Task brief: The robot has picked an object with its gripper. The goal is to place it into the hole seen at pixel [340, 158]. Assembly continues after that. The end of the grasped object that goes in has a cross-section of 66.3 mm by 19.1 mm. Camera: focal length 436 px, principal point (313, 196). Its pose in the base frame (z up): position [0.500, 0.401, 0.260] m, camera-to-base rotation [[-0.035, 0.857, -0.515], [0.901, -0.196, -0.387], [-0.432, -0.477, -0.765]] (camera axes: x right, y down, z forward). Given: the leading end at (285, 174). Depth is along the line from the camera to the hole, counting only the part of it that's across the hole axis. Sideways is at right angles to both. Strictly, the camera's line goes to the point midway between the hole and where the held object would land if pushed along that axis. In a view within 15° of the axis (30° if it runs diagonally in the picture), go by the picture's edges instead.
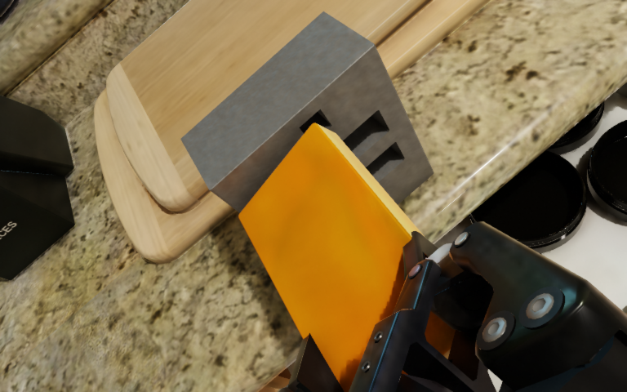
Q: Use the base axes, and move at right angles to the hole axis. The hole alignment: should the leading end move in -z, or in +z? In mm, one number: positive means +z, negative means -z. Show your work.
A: Move right ≈ 28.1 mm, along [-0.57, 0.82, 0.03]
Move away from the camera ≈ 28.3 mm, along [-0.02, 0.02, -1.00]
z: 28.1 × 0.03 + 28.3 × -1.0 = -27.5 mm
Final answer: -27.5
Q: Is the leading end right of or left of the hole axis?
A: left
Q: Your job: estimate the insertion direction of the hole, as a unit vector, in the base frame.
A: [-0.82, -0.57, 0.00]
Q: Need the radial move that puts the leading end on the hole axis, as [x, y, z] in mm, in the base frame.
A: [-16.4, 23.7, -27.6]
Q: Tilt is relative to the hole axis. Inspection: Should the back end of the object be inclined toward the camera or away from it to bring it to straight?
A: The back end should be inclined 7° toward the camera.
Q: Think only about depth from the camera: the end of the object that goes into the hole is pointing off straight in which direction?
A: Toward the camera
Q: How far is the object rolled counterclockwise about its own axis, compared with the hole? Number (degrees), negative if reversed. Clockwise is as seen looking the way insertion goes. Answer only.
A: 18
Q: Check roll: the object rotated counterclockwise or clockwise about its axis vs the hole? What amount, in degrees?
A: 18° counterclockwise
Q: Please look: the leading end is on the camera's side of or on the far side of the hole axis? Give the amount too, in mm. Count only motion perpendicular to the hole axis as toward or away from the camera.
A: 28.3 mm to the camera's side
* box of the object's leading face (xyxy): [236, 120, 335, 219]
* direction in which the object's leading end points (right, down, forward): [-0.49, -0.68, 0.55]
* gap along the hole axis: 7.5 mm
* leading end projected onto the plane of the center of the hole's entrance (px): (279, 166)
